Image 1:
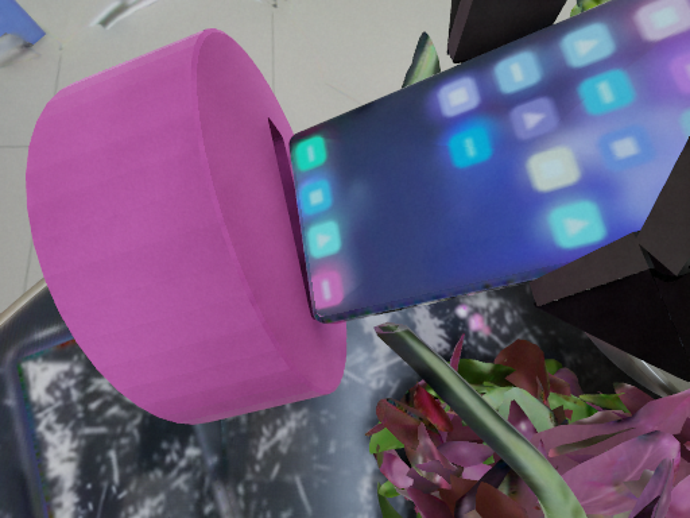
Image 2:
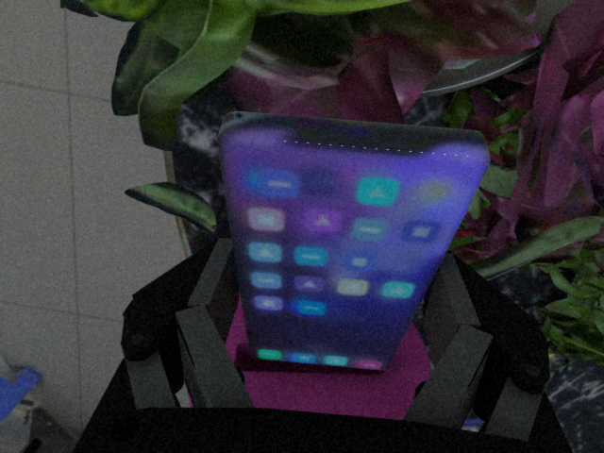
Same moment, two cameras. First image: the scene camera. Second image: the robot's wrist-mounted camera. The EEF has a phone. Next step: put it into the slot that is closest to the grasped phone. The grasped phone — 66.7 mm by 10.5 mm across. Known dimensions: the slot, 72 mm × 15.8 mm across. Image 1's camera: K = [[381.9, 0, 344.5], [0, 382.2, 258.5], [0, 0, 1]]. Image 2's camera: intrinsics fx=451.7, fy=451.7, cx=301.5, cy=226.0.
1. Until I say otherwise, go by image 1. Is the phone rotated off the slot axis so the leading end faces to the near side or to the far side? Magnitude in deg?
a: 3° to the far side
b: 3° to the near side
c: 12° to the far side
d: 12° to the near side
c
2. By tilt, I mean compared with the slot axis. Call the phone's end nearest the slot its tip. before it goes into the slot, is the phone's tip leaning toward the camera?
no
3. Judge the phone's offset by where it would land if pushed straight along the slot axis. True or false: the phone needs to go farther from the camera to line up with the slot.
True
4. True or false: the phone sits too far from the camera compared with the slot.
False
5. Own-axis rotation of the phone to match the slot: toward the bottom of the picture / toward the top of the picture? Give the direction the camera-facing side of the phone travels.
Down
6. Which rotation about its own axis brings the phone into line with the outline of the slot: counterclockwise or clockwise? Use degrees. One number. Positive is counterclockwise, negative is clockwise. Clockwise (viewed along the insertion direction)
2
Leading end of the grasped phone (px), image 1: [305, 227]
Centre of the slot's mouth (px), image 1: [295, 217]
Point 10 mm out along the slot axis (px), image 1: [323, 208]
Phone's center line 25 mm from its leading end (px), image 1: [374, 205]
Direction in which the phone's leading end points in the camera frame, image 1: [-0.91, 0.25, 0.34]
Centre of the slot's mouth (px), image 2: [308, 358]
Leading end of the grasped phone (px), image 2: [318, 355]
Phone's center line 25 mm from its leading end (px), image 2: [322, 332]
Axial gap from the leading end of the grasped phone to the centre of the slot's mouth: 2.6 mm
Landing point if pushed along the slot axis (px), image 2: [318, 358]
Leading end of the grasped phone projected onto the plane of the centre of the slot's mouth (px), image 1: [298, 230]
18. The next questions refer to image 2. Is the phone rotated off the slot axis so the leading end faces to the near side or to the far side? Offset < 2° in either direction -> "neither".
Far side
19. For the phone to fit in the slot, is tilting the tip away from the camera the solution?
No
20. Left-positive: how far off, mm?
-4.8 mm
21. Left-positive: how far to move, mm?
4.8 mm
